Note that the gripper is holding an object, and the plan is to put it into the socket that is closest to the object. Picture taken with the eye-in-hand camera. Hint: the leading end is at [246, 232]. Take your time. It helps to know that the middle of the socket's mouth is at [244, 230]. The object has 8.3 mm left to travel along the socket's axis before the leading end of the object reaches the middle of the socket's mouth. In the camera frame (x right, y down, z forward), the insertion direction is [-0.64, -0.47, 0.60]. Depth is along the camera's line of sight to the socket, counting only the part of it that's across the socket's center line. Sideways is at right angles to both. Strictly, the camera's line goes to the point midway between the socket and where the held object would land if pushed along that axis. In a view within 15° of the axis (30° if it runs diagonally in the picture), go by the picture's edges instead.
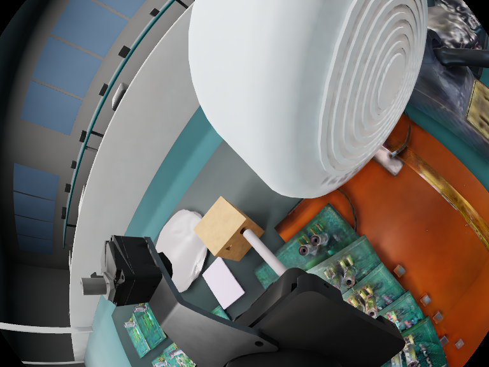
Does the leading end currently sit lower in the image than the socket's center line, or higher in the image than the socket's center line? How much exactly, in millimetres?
higher, 0.4 mm
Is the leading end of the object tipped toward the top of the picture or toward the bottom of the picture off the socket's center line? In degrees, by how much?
up, 5.1°
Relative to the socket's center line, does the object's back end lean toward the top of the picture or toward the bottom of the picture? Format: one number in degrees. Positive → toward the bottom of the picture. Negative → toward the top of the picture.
5.1
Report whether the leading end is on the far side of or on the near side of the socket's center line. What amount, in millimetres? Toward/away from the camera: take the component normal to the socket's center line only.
Hard to tell from this view: somewhere between 12.0 mm to the near side and 1.0 mm to the near side. A closer look or another angle would help.
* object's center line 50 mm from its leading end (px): [277, 266]
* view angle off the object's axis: 60.5°
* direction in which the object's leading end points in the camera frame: [-0.56, -0.51, 0.64]
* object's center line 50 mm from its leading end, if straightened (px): [281, 263]
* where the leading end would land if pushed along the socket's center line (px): [241, 227]
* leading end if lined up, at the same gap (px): [249, 234]
